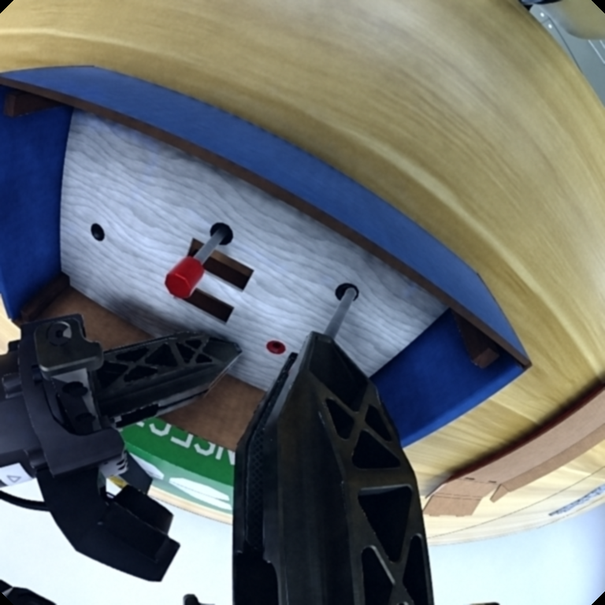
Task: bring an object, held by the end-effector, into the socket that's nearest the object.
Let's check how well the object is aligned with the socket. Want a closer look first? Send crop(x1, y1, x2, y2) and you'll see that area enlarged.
crop(290, 250, 410, 370)
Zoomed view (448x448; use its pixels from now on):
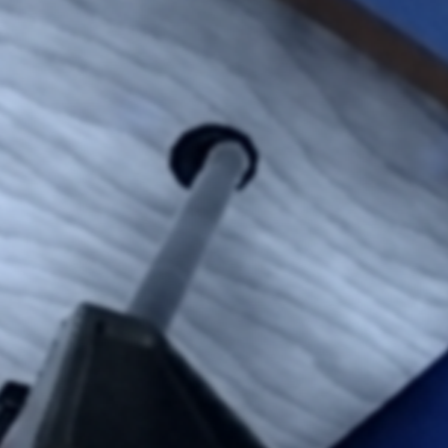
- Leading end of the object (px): (235, 148)
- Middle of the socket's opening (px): (213, 161)
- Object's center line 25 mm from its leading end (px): (167, 279)
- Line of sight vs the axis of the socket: 35.0 degrees
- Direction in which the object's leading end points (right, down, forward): [0.37, -0.49, 0.79]
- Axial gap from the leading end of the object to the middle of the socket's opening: 6 mm
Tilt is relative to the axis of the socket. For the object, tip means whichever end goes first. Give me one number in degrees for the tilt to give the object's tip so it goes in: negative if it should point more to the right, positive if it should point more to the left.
+14.3°
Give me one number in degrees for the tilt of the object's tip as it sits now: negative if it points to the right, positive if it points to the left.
-14.3°
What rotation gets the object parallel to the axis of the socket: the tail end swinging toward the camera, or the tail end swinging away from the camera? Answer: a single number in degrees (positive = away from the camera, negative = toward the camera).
7.0
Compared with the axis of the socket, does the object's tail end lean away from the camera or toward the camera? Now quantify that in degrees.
Toward, 7.0 degrees
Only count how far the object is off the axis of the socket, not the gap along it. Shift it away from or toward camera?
Away
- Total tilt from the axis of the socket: 15.9 degrees
